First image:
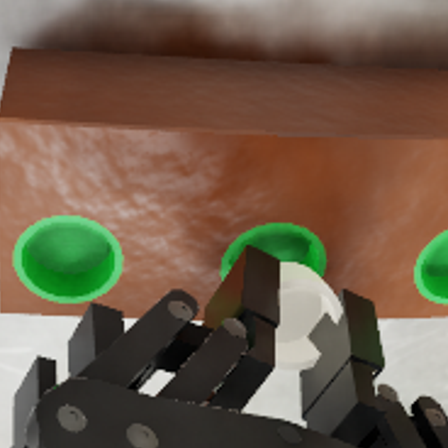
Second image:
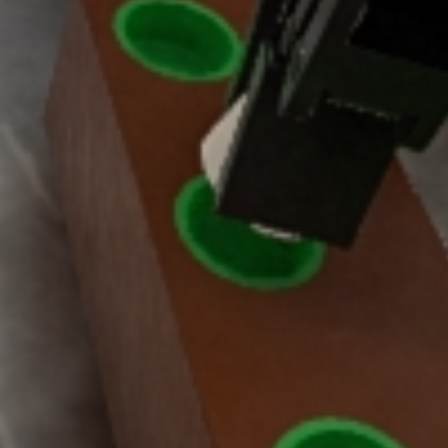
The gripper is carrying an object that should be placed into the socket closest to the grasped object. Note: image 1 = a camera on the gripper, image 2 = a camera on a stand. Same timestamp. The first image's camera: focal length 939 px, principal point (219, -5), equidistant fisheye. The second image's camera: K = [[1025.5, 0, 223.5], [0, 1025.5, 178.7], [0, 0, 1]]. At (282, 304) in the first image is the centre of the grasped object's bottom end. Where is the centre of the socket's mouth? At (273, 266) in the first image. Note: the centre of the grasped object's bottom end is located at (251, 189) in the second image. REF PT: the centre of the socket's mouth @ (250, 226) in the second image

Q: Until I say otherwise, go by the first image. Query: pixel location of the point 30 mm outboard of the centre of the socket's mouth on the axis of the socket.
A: (299, 362)
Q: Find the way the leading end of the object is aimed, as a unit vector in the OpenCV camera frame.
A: [-0.12, 0.03, 0.99]
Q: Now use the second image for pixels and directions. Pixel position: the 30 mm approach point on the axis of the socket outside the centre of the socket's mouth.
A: (326, 67)
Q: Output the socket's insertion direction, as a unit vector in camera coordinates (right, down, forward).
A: [-0.29, 0.69, 0.66]
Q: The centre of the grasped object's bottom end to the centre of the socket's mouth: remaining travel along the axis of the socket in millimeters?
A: 8.8 mm
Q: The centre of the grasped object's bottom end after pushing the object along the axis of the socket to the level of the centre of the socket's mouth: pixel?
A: (232, 231)
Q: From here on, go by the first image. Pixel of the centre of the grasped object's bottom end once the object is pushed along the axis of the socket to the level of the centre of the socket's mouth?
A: (275, 278)
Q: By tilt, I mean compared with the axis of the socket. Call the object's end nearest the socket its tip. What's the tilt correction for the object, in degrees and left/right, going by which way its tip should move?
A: 6° right
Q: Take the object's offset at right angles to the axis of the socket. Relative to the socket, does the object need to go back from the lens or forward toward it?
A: Forward toward the lens, 3.2 mm.
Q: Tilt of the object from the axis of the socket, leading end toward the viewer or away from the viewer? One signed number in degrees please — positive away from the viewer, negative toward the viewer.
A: 21
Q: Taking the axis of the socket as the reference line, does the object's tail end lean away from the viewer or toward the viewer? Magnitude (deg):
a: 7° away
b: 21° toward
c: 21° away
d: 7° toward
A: b
